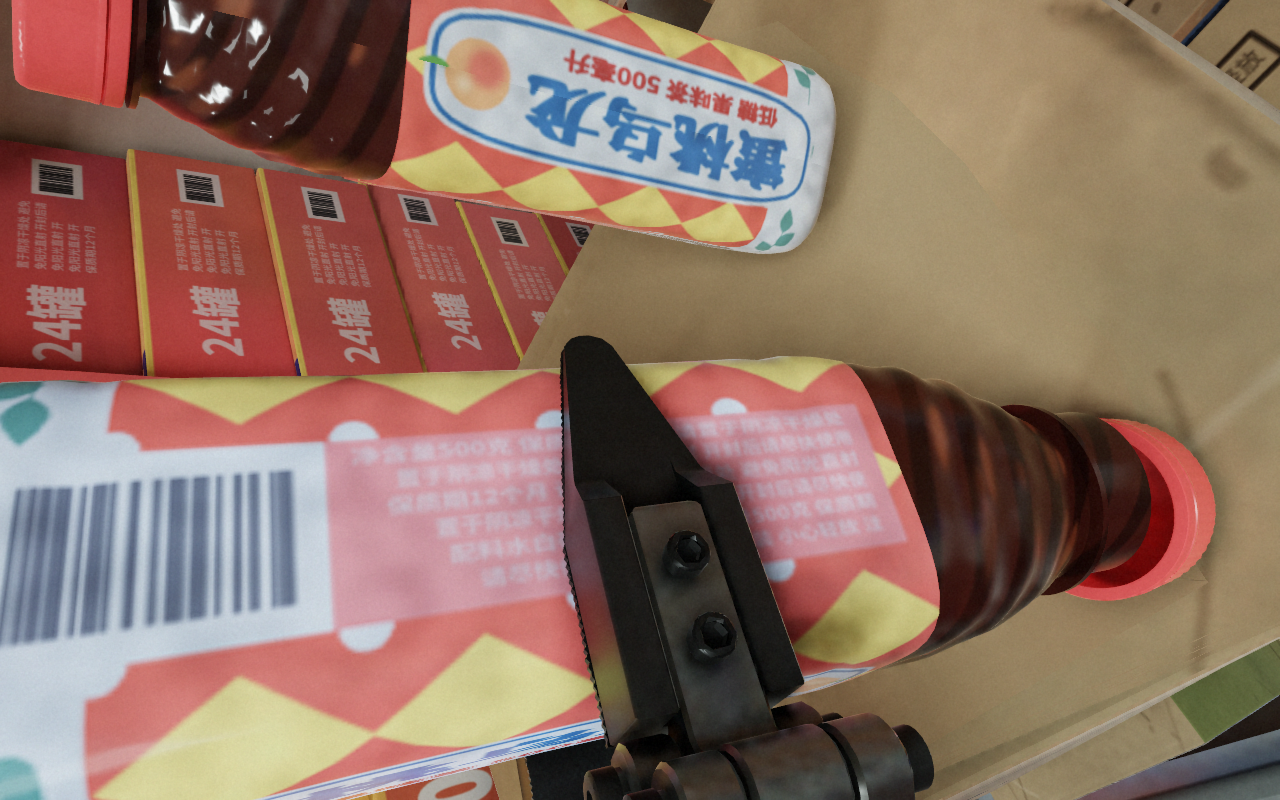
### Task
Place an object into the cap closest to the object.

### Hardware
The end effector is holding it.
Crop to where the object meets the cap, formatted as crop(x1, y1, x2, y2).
crop(510, 30, 1280, 800)
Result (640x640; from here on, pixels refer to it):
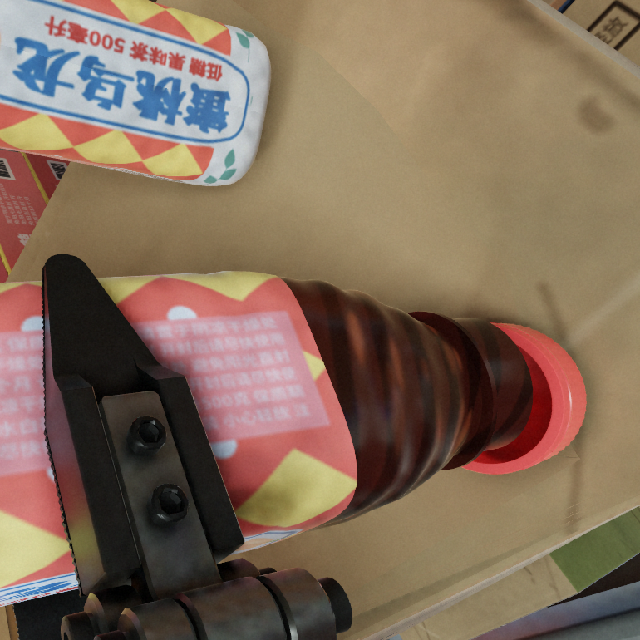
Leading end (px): (471, 383)
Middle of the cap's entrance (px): (479, 397)
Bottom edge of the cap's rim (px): (495, 464)
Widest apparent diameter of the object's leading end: 136 px
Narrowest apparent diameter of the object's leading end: 107 px
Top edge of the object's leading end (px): (455, 319)
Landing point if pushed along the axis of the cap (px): (485, 381)
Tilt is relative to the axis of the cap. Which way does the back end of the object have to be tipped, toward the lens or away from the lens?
Toward the lens
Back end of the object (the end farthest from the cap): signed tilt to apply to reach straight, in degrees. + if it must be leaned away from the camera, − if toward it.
-18°
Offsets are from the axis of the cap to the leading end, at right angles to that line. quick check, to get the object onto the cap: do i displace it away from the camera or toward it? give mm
away from the camera, 2.6 mm
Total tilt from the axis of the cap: 18 degrees
